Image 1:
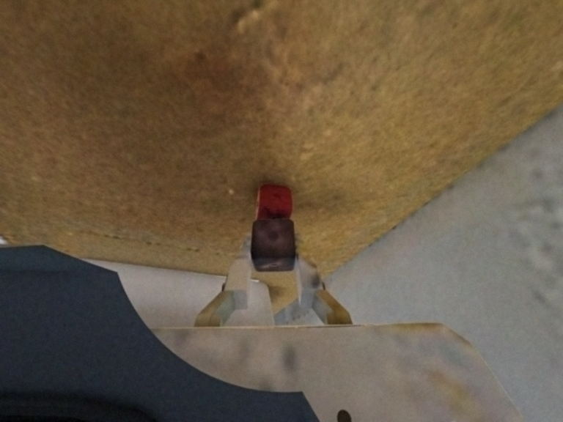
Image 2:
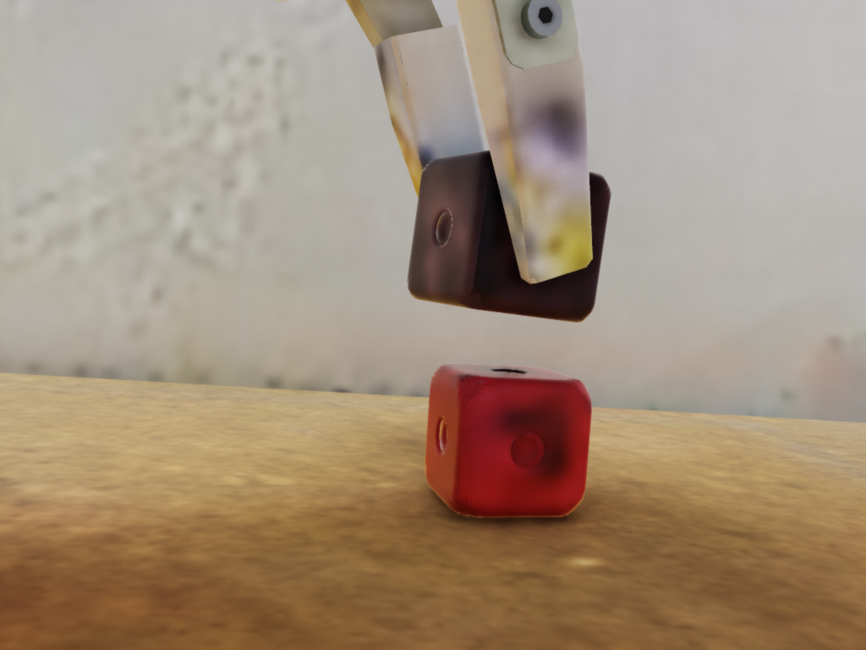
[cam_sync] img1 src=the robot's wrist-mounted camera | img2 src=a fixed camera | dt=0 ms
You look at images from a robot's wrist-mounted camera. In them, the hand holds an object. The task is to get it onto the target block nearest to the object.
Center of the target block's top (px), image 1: (273, 218)
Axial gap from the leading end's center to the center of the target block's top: 15 mm
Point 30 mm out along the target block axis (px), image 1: (274, 245)
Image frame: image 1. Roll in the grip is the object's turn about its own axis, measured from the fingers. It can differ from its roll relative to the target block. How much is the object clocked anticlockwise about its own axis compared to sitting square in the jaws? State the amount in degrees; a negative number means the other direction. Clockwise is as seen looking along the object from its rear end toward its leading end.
3
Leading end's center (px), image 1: (273, 228)
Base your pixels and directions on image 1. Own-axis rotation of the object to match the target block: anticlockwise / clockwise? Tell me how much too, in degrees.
Clockwise, 12°
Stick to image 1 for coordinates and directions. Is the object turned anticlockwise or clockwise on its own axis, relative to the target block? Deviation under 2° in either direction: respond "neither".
Anticlockwise
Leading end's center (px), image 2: (495, 310)
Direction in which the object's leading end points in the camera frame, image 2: [-0.14, 0.99, 0.04]
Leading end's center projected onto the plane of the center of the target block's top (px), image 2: (490, 371)
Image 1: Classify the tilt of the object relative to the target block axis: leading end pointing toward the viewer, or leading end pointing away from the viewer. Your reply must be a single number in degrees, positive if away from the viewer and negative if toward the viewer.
-4
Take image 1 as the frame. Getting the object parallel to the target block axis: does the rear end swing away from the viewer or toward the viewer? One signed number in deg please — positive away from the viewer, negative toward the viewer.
-4
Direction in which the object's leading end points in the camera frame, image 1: [-0.02, -0.81, 0.58]
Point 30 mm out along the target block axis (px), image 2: (517, 251)
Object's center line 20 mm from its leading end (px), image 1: (273, 248)
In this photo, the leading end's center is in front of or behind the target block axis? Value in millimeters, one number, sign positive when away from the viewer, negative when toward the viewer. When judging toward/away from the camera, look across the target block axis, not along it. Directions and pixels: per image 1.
-5
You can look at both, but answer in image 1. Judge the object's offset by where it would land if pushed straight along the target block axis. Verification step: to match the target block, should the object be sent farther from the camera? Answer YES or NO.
YES
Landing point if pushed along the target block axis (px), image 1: (273, 215)
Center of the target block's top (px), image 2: (509, 371)
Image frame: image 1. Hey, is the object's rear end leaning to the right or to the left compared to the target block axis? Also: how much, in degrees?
Left, 1°
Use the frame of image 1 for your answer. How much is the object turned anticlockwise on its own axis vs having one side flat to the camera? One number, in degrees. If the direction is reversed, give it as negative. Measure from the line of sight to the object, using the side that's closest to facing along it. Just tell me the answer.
2
